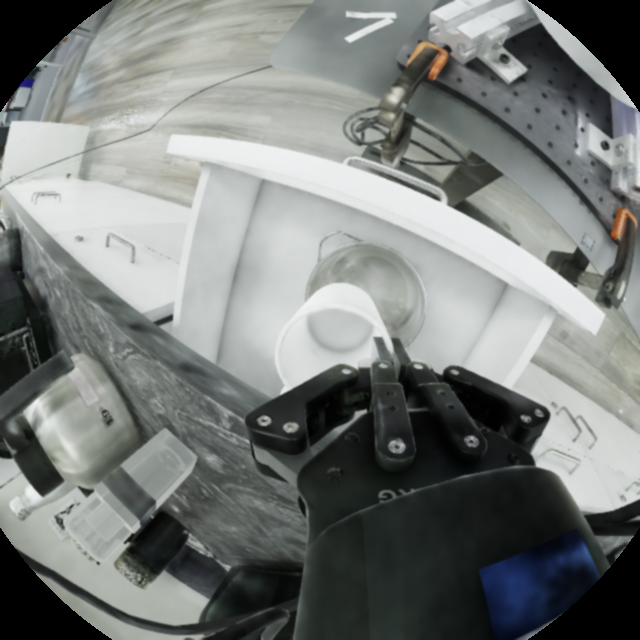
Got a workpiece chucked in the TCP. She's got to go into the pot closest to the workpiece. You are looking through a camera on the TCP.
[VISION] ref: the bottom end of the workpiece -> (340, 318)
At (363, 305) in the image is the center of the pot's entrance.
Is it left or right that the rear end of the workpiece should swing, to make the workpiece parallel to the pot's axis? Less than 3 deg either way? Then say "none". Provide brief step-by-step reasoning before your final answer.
Leading end at (340, 318)
50 mm back along its center line: (337, 341)
If it were straight, that would be at (324, 339)
The difference has a component of 12.4 px right
At about 1.38 px/mm, that's 12.4 / 1.38 = 9.0 mm
Its rear end leans asin(9.0 / 50) = 10° that way, so its leading end points left
So: Left

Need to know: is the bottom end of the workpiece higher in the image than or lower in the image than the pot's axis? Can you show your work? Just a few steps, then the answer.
Leading end at (340, 318), pot at (363, 305)
Gap along the axis ≈ 28.4 mm
Pushed straight in, it lands at (347, 310)
Its miss has a component of 6.8 px down in the image
Scale that way ≈ 0.99 px/mm
Offset = 6.8 / 0.99 = 6.9 mm
So: Lower

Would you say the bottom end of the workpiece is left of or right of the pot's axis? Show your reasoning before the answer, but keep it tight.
Leading end at (340, 318), pot at (363, 305)
Gap along the axis ≈ 28.4 mm
Pushed straight in, it lands at (347, 310)
Its miss has a component of 16.5 px left
Scale that way ≈ 1.02 px/mm
Offset = 16.5 / 1.02 = 16.2 mm
So: Left

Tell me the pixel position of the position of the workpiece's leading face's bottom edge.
(339, 352)

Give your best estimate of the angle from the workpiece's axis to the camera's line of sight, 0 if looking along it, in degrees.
18 deg

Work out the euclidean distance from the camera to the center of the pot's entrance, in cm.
25.4 cm

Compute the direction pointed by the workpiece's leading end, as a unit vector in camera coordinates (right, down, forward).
[0.12, -0.32, 0.94]
